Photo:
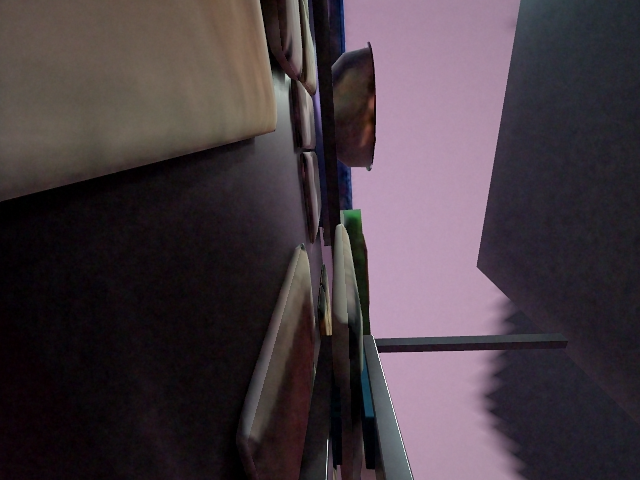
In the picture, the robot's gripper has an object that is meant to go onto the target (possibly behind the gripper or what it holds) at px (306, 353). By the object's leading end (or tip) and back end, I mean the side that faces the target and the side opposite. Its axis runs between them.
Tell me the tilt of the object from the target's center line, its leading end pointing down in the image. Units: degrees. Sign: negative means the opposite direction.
-1

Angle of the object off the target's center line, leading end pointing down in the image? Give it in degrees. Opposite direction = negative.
-1

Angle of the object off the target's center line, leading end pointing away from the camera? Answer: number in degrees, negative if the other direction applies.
-1

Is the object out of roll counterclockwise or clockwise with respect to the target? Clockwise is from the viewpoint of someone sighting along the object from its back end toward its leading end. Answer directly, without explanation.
Clockwise

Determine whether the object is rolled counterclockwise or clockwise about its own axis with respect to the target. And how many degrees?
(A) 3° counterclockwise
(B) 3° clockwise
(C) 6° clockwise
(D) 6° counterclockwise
C

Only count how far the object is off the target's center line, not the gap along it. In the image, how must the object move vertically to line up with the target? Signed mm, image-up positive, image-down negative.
-29.2 mm

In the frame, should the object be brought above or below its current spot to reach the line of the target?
Below
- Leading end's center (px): [335, 309]
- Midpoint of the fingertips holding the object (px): [348, 356]
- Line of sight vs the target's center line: 82°
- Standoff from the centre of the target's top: 22.8 mm
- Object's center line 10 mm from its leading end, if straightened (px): [349, 308]
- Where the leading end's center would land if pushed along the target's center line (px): [303, 310]
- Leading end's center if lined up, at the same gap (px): [338, 352]
